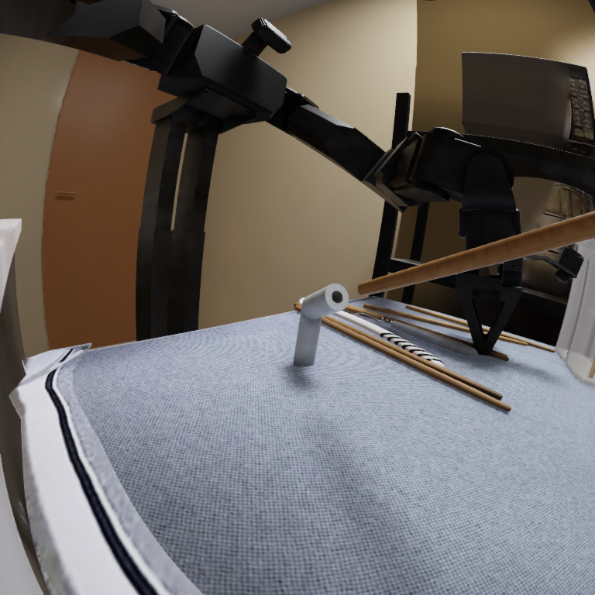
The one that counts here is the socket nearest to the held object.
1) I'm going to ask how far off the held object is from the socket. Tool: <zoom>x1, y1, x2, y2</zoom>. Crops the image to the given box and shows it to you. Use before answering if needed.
<zoom>310, 230, 430, 350</zoom>
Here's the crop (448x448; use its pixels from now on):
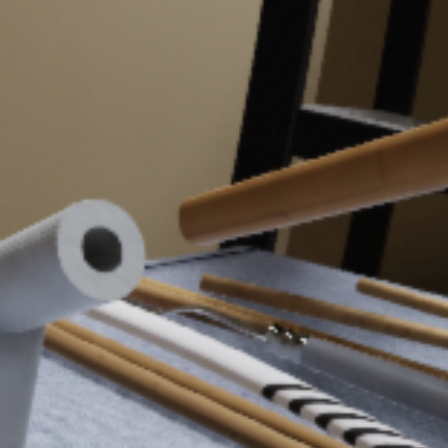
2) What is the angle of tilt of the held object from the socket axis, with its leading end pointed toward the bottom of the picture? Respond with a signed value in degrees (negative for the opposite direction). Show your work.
Leading end at [195, 222]
30 mm back along its center line: [360, 177]
If it were straight, that would be at [357, 155]
The difference has a component of 21.3 px toward the bottom of the picture
At about 9.32 px/mm, that's 21.3 / 9.32 = 2.3 mm
Its rear end leans asin(2.3 / 30) = 4° that way, so its leading end points toward the top of the picture
Answer: -4
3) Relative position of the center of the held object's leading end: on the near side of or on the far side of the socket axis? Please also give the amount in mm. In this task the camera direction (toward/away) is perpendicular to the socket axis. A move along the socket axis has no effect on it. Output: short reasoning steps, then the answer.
Leading end at [195, 222], socket at [102, 249]
Gap along the axis ≈ 28.6 mm
Pushed straight in, it lands at [82, 267]
Its miss has a component of 25.6 px to the near side
Scale that way ≈ 5.48 px/mm
Offset = 25.6 / 5.48 = 4.7 mm
Answer: 4.7 mm to the near side
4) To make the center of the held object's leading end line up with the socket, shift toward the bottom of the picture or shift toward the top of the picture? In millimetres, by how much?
1.4 mm up
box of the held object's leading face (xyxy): [175, 198, 214, 246]
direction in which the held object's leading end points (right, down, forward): [-0.42, 0.14, 0.90]
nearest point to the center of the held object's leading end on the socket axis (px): [216, 201]
